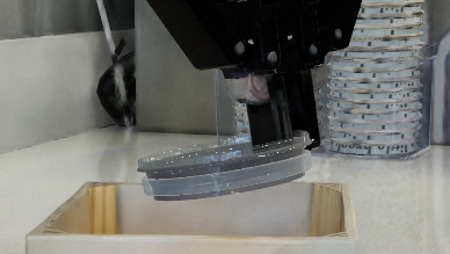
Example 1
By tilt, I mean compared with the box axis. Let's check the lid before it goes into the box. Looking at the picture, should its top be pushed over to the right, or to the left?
Right
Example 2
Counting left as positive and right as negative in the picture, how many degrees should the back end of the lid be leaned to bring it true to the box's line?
-9°
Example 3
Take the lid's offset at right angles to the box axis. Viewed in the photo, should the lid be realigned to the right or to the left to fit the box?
Left
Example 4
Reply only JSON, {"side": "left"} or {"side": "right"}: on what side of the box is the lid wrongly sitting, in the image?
{"side": "right"}
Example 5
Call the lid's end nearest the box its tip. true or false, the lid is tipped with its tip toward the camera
true
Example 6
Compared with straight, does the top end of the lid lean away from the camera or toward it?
away
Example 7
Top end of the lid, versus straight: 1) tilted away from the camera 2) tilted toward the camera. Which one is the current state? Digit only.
1
